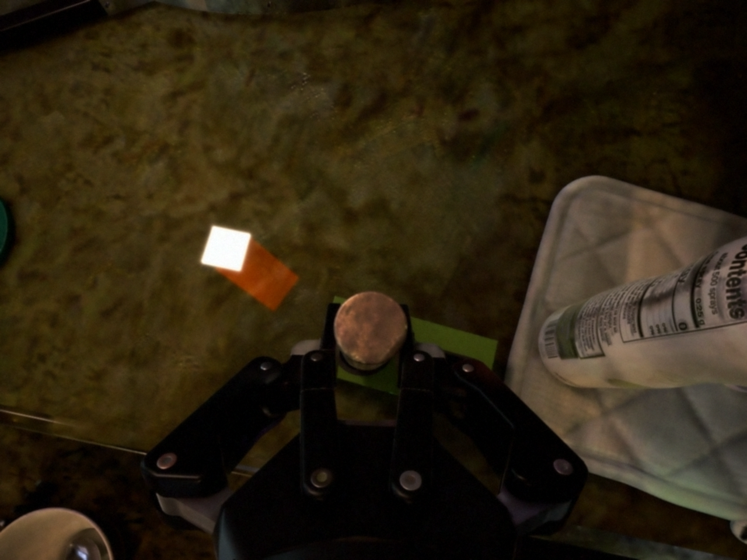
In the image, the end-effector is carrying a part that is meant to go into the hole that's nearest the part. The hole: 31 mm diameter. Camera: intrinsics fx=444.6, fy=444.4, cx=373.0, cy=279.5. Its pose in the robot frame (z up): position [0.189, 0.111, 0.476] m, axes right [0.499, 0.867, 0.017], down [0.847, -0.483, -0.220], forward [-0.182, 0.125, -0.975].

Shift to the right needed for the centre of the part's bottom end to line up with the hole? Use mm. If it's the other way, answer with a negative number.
-2.0
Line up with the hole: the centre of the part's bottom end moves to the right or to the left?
left
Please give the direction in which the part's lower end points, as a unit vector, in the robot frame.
[0.00, -0.02, -1.00]
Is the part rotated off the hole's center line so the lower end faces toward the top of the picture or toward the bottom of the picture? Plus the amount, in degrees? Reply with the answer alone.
0 deg
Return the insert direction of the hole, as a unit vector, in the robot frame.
[0.00, 0.00, -1.00]
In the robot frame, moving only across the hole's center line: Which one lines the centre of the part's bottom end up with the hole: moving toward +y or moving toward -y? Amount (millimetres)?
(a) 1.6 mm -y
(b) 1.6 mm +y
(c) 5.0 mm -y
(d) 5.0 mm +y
a
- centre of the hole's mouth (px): (363, 343)
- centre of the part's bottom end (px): (366, 343)
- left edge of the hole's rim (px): (336, 343)
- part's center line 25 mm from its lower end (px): (367, 339)
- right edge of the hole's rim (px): (389, 343)
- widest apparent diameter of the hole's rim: 54 px
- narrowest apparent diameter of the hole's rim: 53 px
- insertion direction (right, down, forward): [-0.02, 0.22, 0.98]
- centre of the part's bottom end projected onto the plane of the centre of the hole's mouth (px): (366, 344)
